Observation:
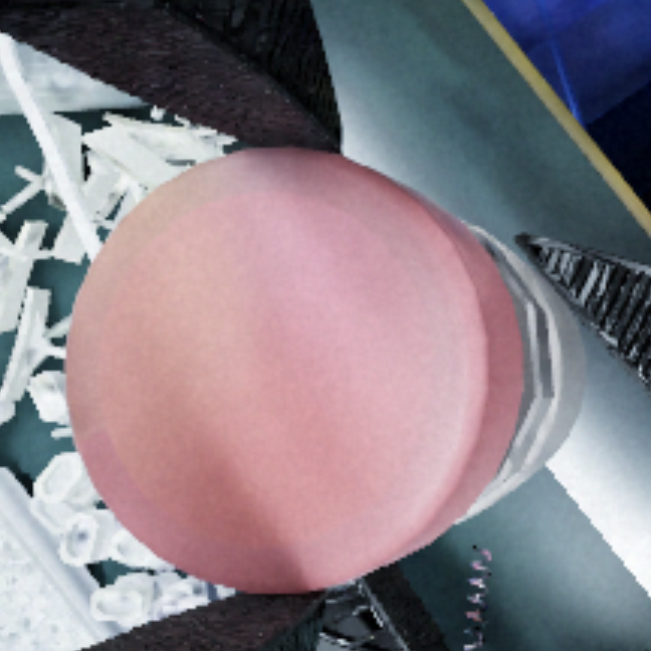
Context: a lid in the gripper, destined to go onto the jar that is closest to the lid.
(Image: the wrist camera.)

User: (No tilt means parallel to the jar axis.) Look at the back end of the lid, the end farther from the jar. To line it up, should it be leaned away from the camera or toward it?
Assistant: Toward it
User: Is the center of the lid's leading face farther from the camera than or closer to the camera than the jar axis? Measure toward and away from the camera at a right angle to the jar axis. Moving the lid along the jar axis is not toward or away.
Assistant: Farther
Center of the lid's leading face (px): (333, 370)
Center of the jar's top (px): (368, 369)
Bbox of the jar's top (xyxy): [195, 198, 540, 542]
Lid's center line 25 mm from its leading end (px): (267, 368)
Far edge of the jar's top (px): (193, 360)
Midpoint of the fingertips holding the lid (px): (339, 371)
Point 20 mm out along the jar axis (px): (337, 367)
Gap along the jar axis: 6.5 mm
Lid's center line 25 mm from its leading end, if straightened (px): (287, 367)
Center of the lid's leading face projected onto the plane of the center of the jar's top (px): (343, 370)
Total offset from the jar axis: 5.1 mm
